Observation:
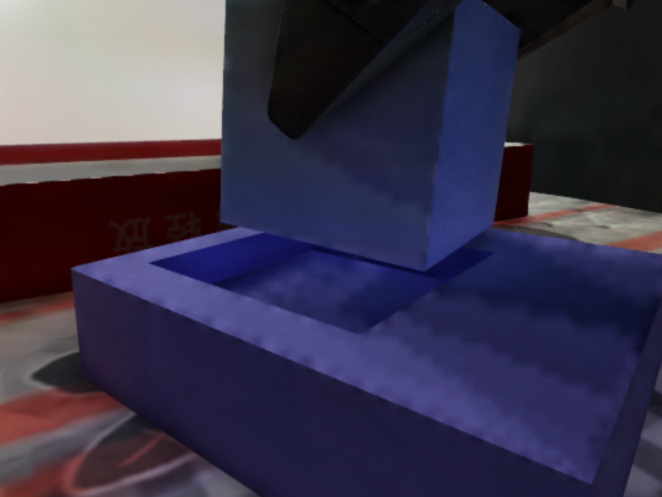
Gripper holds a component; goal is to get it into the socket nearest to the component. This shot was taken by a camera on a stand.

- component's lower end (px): [365, 224]
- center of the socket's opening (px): [327, 257]
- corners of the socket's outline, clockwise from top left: [146, 263], [312, 219], [495, 252], [359, 334]
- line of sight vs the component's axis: 76°
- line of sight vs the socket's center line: 73°
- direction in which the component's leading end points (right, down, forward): [-0.07, 0.97, 0.21]
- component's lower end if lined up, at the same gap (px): [327, 242]
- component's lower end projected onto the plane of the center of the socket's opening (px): [365, 237]
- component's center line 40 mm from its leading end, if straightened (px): [368, 85]
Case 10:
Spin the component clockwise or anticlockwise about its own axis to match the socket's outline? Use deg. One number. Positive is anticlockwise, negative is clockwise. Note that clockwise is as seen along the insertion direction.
-7
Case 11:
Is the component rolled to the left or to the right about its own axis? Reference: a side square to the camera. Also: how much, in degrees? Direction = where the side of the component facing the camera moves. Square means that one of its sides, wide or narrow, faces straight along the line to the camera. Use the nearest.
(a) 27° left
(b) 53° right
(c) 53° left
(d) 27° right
a
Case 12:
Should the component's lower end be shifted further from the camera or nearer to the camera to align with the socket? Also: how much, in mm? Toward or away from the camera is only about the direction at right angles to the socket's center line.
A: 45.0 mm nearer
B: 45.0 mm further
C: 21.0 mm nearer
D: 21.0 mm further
C
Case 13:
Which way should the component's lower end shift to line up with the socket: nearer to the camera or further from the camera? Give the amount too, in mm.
nearer, 21.0 mm
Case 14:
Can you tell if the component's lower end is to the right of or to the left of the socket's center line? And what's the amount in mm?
right, 10.2 mm
